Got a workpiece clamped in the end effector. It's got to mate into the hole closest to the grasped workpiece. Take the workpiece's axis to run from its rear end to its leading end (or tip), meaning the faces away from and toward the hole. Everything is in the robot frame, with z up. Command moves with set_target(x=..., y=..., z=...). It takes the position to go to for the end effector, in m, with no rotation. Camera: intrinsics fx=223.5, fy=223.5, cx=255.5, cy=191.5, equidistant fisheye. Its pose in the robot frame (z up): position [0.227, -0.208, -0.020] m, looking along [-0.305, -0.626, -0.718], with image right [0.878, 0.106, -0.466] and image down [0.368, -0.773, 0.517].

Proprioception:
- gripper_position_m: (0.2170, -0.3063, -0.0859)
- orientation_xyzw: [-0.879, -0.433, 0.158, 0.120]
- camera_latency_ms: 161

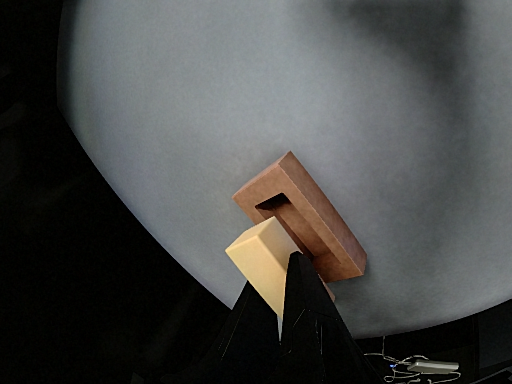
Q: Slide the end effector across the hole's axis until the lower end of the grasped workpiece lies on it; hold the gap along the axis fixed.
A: set_target(x=0.2128, y=-0.3101, z=-0.0859)
